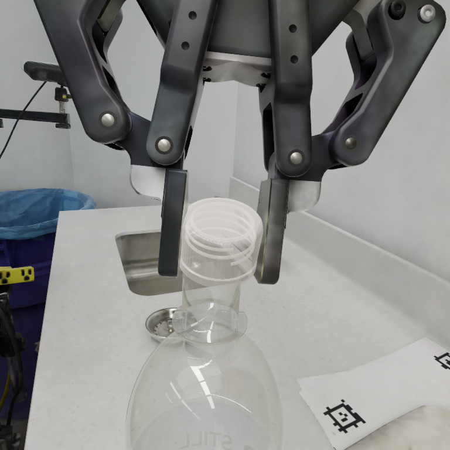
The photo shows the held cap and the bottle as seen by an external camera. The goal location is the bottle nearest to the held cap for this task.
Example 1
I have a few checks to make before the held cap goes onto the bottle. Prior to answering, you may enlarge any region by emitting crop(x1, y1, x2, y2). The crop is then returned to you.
crop(150, 190, 330, 370)
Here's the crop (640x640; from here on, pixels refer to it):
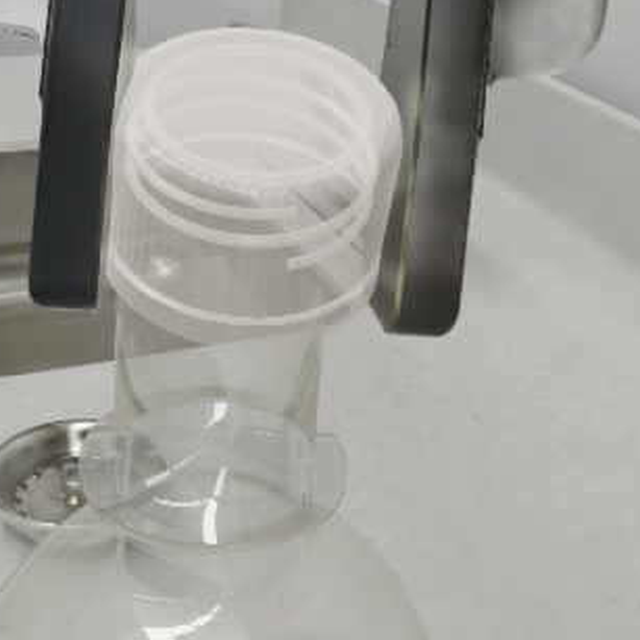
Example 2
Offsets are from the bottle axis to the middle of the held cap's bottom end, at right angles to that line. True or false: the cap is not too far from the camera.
False
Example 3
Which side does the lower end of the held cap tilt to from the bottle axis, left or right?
Left
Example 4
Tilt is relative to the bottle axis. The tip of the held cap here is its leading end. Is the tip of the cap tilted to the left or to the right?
The tip is tilted to the left.
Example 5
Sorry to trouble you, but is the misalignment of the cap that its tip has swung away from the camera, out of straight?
Yes
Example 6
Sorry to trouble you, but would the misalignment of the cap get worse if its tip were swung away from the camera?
Yes
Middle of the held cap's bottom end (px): (240,245)
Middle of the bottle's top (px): (214,445)
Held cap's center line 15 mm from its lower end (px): (254,137)
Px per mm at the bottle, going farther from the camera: 4.9
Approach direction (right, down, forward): [-0.05, 0.95, 0.32]
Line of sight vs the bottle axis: 56°
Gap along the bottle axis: 25.2 mm
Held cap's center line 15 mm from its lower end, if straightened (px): (246,116)
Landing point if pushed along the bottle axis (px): (231,442)
